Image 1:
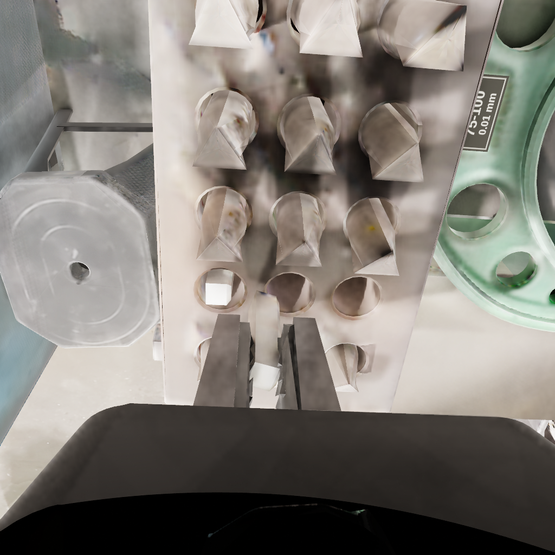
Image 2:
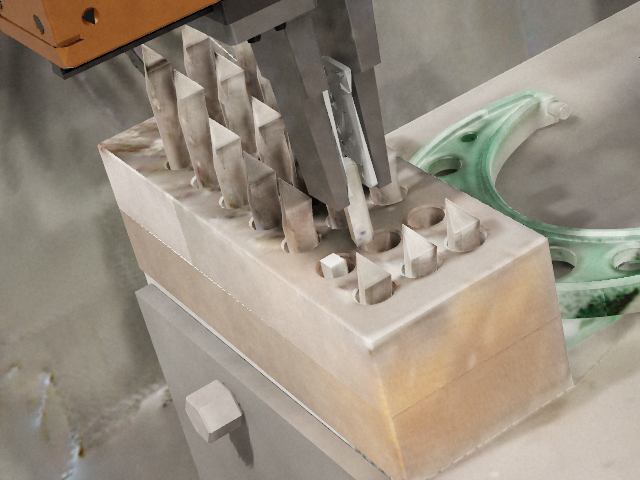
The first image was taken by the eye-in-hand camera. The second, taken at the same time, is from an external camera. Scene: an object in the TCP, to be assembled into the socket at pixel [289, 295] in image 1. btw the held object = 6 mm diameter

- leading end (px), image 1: (264, 303)
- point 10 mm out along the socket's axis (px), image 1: (290, 318)
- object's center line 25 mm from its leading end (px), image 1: (264, 371)
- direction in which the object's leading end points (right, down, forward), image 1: [-0.02, -0.49, 0.87]
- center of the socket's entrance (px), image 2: (381, 240)
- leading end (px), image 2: (363, 239)
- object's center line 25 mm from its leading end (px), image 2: (345, 167)
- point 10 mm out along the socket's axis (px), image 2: (375, 212)
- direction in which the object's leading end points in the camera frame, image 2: [0.23, 0.84, 0.50]
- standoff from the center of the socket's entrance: 4 mm
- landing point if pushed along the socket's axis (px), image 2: (366, 249)
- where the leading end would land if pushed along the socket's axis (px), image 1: (264, 295)
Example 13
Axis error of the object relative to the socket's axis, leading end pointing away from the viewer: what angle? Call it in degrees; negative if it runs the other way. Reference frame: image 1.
+1
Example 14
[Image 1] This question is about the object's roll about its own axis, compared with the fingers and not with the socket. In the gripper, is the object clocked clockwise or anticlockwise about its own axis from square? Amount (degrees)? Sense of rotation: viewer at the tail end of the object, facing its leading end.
clockwise, 16°
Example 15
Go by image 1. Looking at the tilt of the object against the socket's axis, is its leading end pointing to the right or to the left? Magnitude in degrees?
left, 1°
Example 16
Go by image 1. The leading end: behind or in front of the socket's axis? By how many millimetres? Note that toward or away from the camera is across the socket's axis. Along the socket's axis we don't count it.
0 mm
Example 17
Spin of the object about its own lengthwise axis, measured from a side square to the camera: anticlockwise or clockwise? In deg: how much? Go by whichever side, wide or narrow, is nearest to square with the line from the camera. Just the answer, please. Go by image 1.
clockwise, 19°
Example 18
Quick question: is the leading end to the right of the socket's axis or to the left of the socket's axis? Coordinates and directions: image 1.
left
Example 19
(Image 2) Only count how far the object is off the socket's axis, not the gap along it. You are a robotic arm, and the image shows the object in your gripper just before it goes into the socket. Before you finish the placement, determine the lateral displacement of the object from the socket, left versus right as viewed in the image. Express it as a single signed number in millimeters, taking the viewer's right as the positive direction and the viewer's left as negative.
-5 mm
